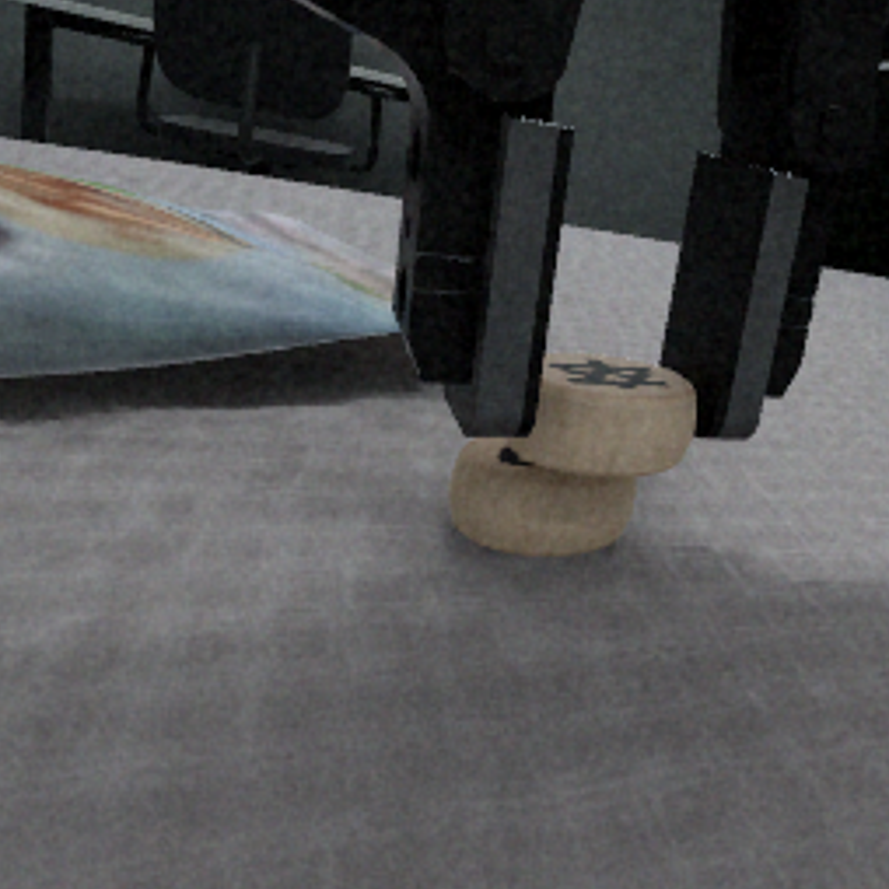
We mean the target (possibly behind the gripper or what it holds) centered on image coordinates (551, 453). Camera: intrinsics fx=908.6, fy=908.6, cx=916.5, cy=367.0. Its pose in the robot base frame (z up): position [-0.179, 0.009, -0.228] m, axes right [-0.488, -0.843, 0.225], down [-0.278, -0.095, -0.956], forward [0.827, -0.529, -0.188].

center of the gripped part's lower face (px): (596, 449)
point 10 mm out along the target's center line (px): (562, 386)
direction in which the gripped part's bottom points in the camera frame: [-0.21, 0.96, 0.18]
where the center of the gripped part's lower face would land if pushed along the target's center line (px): (592, 476)

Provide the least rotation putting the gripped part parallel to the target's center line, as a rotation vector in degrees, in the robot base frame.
[1, -1, 0]

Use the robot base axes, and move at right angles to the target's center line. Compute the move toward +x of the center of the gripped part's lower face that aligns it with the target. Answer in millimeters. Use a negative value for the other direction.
+8.3

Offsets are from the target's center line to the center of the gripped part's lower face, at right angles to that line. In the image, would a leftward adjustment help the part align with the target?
Yes

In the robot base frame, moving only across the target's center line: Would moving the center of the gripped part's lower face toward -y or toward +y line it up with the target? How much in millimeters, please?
+y, 4.0 mm

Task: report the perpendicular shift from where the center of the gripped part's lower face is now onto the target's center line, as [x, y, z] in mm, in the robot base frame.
[8.3, 4.0, 0.0]

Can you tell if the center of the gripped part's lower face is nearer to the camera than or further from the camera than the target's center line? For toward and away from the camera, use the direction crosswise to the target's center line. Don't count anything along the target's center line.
nearer

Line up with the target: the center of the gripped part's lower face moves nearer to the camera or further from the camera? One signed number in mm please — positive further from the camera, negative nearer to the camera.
+7.2

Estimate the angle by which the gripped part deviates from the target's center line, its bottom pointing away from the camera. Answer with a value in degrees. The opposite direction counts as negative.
-1

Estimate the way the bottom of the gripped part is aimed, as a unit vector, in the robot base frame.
[-0.01, -0.01, -1.00]
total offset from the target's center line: 9.2 mm
